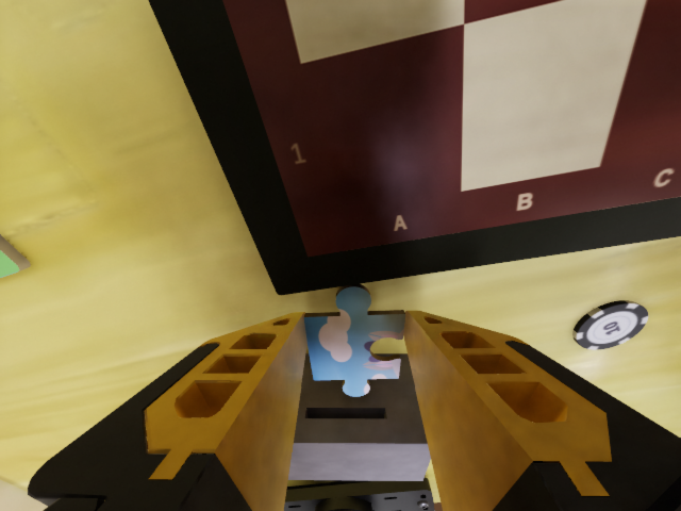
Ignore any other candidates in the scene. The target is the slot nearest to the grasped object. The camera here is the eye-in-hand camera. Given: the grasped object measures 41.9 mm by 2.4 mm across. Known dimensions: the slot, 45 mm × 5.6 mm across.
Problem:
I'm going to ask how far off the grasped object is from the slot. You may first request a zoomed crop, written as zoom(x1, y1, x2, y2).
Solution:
zoom(240, 240, 460, 460)
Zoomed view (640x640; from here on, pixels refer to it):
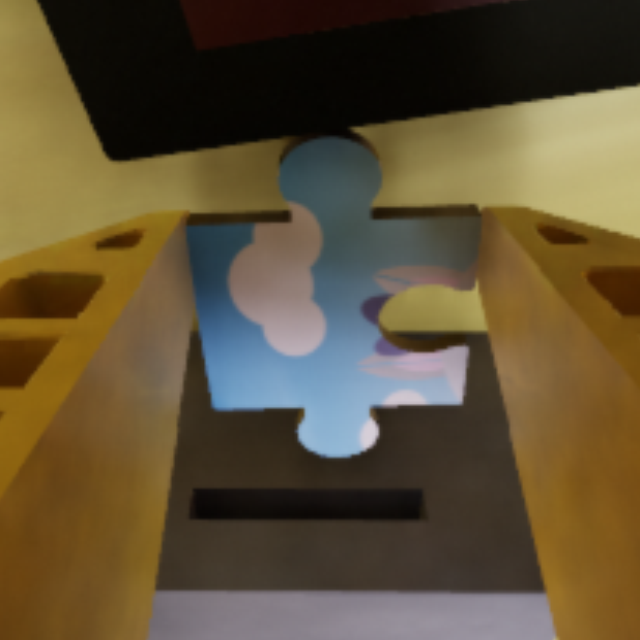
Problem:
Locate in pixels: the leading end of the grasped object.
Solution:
[338, 449]
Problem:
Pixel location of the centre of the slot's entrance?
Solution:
[307, 504]
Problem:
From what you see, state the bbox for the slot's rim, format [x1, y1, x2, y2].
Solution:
[188, 488, 428, 520]
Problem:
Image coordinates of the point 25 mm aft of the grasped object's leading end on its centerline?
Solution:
[335, 358]
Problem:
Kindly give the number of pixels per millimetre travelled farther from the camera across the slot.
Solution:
5.6
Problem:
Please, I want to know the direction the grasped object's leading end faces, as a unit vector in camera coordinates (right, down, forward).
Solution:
[0.05, 0.88, 0.46]
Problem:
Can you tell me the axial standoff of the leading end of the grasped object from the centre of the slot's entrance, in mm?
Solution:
17
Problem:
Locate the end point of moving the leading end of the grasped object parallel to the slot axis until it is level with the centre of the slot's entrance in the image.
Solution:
[336, 501]
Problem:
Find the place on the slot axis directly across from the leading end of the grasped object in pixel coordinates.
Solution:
[307, 452]
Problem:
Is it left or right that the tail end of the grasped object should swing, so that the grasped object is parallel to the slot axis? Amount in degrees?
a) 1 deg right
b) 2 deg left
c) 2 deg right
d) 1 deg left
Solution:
c
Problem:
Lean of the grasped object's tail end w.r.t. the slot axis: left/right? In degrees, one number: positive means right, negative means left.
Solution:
-2
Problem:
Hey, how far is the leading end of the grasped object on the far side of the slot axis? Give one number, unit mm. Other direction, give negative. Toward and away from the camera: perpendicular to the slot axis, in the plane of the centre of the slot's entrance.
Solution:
1
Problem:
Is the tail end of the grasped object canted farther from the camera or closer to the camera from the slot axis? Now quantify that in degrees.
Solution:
1 deg closer
